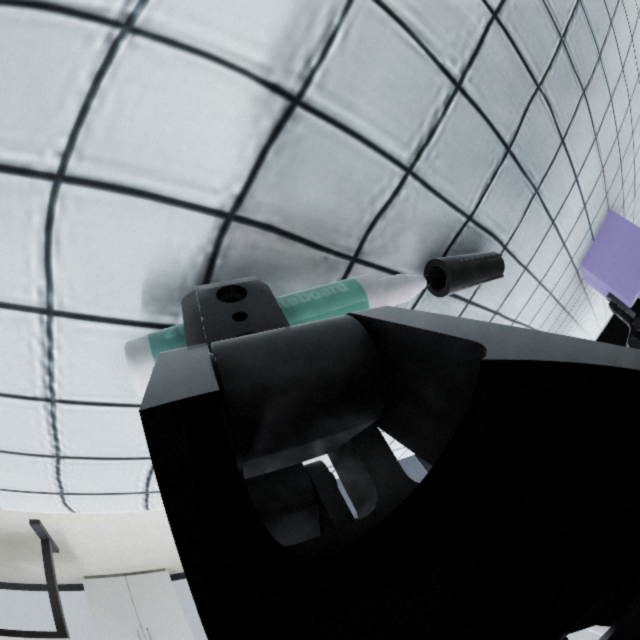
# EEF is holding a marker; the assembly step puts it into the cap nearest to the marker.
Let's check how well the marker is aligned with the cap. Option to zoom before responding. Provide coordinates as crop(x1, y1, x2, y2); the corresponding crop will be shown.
crop(360, 190, 500, 330)
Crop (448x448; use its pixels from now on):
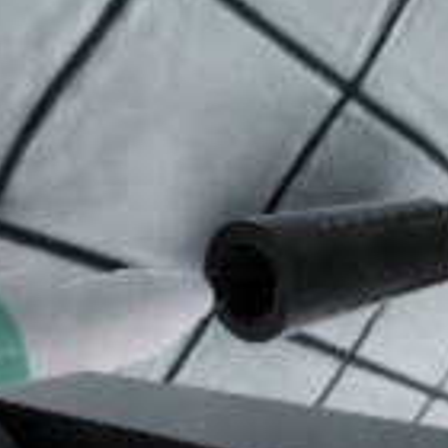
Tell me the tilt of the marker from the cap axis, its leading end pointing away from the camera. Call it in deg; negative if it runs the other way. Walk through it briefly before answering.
Leading end at [216, 289]
20 mm back along its center line: [91, 326]
If it were straight, that would be at [84, 320]
The difference has a component of 5.4 px toward the camera
At about 5.59 px/mm, that's 5.4 / 5.59 = 1.0 mm
Its back end leans asin(1.0 / 20) = 3° that way, so its leading end points away from the camera
Final answer: +3
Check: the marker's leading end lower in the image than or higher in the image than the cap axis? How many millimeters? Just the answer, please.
0.0 mm
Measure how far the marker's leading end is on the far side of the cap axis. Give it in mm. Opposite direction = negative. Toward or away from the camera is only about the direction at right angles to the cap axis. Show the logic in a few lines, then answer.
Leading end at [216, 289], cap at [245, 282]
Gap along the axis ≈ 9.1 mm
Pushed straight in, it lands at [268, 277]
Its miss has a component of 22.8 px toward the camera
Scale that way ≈ 5.69 px/mm
Offset = 22.8 / 5.69 = 4.0 mm
Final answer: -4.0
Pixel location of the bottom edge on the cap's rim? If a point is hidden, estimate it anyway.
[255, 322]
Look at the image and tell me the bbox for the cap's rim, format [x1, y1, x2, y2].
[217, 242, 275, 322]
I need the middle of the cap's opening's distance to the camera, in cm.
13.4 cm
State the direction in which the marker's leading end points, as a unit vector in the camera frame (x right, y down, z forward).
[0.85, -0.27, 0.45]
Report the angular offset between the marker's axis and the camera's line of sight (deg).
44
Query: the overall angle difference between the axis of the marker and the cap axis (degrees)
4
